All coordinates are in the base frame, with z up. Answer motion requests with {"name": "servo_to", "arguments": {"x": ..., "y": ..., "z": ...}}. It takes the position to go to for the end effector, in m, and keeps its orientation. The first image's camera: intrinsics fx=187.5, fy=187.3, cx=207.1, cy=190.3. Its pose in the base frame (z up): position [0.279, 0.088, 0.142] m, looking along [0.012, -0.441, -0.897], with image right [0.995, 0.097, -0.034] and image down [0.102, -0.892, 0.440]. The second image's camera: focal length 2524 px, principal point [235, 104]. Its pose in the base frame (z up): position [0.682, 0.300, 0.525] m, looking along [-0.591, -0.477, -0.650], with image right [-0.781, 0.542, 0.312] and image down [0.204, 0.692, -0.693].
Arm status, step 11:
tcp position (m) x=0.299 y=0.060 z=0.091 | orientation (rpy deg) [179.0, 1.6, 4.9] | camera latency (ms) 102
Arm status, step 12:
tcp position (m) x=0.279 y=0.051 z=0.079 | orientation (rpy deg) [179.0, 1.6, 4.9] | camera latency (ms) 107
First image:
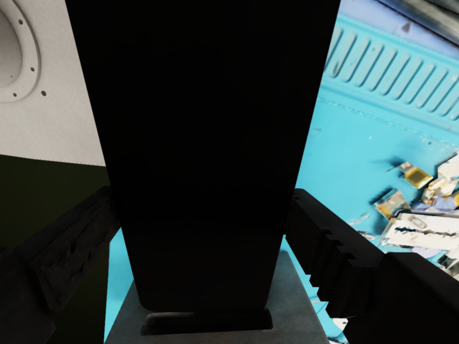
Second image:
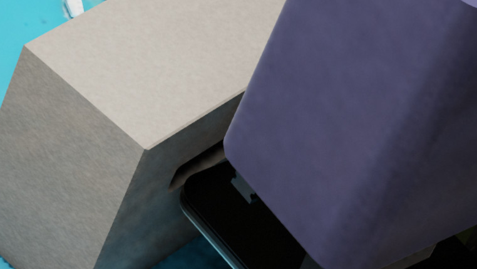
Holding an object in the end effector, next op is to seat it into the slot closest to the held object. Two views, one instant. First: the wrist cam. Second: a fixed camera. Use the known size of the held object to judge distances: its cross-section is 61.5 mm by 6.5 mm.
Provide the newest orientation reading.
[179.0, 1.6, 4.9]

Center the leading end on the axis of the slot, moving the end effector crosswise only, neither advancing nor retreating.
{"name": "servo_to", "arguments": {"x": 0.279, "y": 0.051, "z": 0.083}}

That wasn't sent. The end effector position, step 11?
x=0.299 y=0.060 z=0.091

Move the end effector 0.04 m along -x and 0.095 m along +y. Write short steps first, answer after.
Now at x=0.279 y=0.051 z=0.079
Move by x=-0.040 y=0.095 z=0.000
x: 0.279 - 0.040 = 0.239
y: 0.051 + 0.095 = 0.146
z: 0.079 + 0.000 = 0.079
=> {"name": "servo_to", "arguments": {"x": 0.239, "y": 0.146, "z": 0.079}}
